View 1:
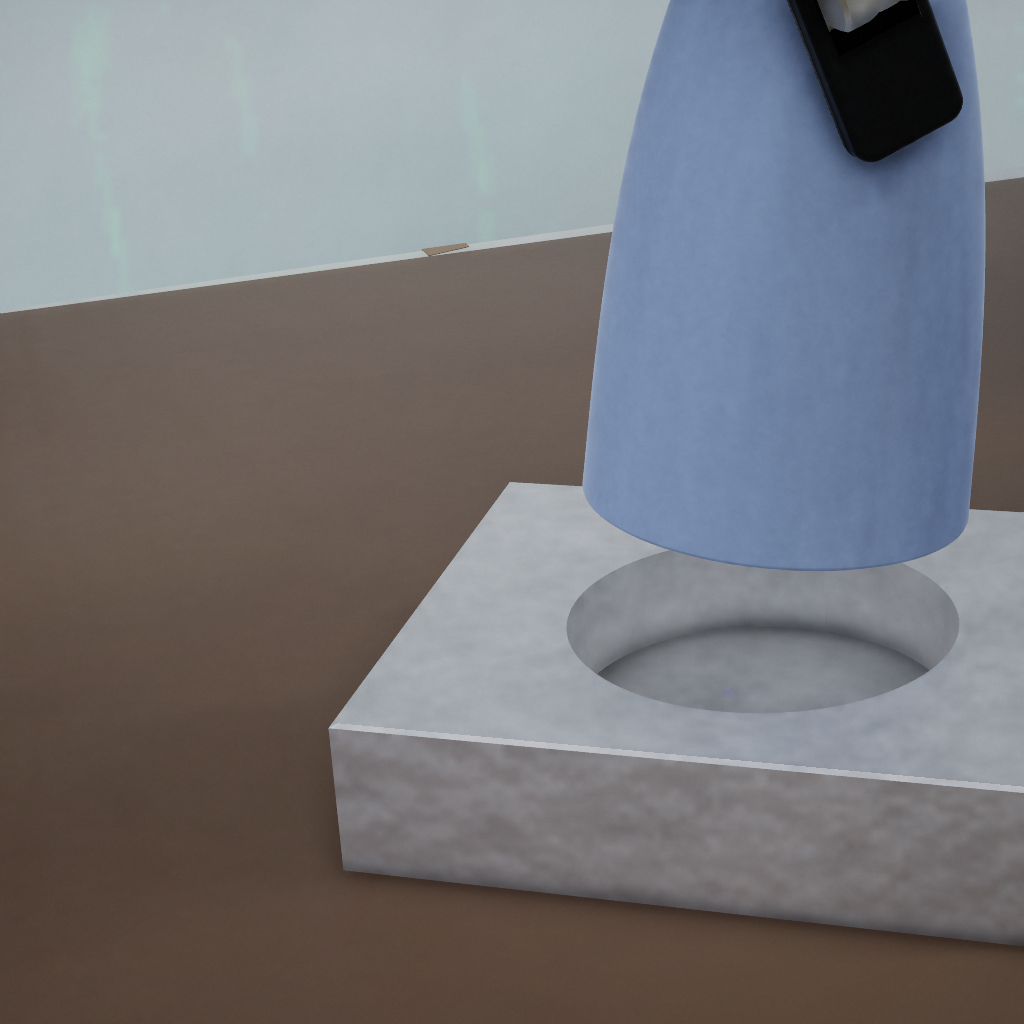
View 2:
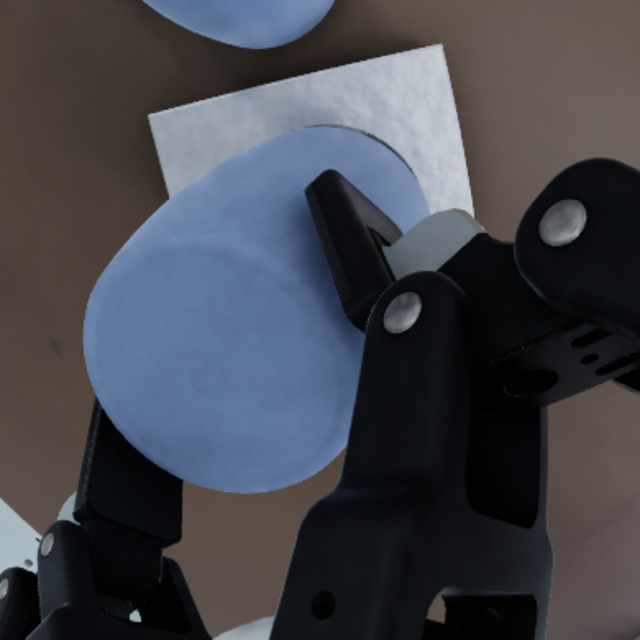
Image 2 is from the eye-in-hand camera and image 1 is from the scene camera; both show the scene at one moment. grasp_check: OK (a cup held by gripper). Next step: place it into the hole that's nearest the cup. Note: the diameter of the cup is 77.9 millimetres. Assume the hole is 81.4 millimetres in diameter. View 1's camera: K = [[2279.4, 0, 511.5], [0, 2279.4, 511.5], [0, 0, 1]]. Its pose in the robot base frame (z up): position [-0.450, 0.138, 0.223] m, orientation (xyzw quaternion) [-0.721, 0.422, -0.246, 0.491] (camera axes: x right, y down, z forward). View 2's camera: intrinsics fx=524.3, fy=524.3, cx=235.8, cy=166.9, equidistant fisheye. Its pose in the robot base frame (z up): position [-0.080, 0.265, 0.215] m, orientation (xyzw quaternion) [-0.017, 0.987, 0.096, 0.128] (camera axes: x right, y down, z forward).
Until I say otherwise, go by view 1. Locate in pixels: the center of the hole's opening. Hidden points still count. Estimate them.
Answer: (761, 619)
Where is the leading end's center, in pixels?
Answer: (773, 499)
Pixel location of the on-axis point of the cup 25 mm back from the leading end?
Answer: (784, 381)
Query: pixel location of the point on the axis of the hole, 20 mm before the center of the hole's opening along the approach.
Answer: (759, 532)
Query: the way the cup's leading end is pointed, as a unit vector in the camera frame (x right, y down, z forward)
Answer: [-0.04, 0.93, 0.36]
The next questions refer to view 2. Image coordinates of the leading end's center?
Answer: (322, 237)
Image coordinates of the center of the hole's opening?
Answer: (327, 224)
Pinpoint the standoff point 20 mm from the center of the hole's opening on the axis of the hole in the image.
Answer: (322, 239)
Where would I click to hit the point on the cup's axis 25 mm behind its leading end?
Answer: (307, 256)
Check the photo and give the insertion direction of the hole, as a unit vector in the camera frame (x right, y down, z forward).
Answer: [0.26, -0.19, 0.95]
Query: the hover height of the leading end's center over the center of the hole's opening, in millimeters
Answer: 28.3
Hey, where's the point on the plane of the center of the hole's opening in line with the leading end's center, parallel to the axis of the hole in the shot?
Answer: (329, 215)
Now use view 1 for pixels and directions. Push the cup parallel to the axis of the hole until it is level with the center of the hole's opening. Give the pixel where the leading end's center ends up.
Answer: (775, 623)
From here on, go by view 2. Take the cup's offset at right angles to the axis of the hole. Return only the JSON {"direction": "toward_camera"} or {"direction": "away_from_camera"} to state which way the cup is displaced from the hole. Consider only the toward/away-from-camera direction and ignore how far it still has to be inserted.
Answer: {"direction": "toward_camera"}
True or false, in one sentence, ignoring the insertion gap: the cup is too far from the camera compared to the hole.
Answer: False, it is not too far from the camera.
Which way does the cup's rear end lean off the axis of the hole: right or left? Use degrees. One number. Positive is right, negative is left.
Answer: -6
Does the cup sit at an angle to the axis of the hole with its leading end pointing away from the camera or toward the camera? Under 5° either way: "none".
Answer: none
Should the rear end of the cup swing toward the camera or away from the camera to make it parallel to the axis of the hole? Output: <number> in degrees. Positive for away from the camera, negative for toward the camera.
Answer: 2
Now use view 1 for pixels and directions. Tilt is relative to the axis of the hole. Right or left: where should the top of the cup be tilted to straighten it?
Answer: left
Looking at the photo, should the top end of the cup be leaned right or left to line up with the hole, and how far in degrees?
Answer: Left, 6°
